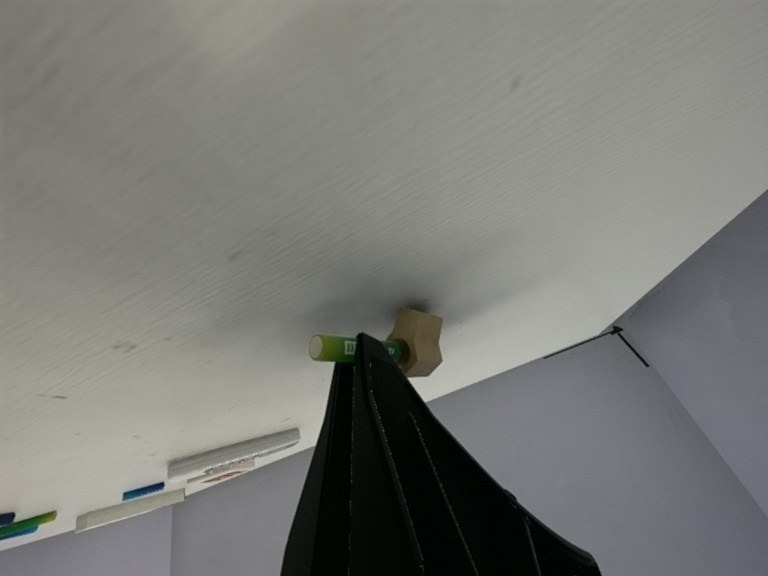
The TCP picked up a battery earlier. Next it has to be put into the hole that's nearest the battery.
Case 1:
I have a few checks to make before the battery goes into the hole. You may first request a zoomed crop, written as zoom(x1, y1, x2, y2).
zoom(330, 290, 440, 400)
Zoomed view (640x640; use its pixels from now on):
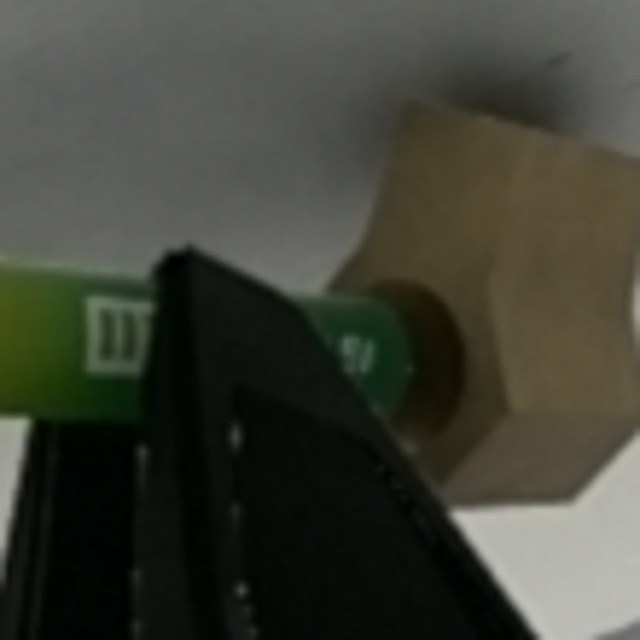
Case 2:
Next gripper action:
Tilt the battery's rear end 5° closer to the camera, pivoting on its leading end. Then push it straight in.
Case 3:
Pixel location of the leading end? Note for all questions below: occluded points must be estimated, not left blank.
[375, 363]
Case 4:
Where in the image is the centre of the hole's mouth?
[395, 365]
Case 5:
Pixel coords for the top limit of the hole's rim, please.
[399, 278]
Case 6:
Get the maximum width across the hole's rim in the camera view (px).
175 px
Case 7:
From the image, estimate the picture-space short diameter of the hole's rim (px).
139 px
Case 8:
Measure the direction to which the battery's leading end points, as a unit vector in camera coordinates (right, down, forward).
[0.68, 0.20, 0.70]
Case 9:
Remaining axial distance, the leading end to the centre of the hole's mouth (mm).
3.4 mm
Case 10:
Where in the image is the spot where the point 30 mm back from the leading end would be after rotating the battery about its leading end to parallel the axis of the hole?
[116, 348]
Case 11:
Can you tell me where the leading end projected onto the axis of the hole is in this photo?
[371, 364]
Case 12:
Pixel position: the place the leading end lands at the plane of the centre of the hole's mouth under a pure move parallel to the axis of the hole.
[399, 364]
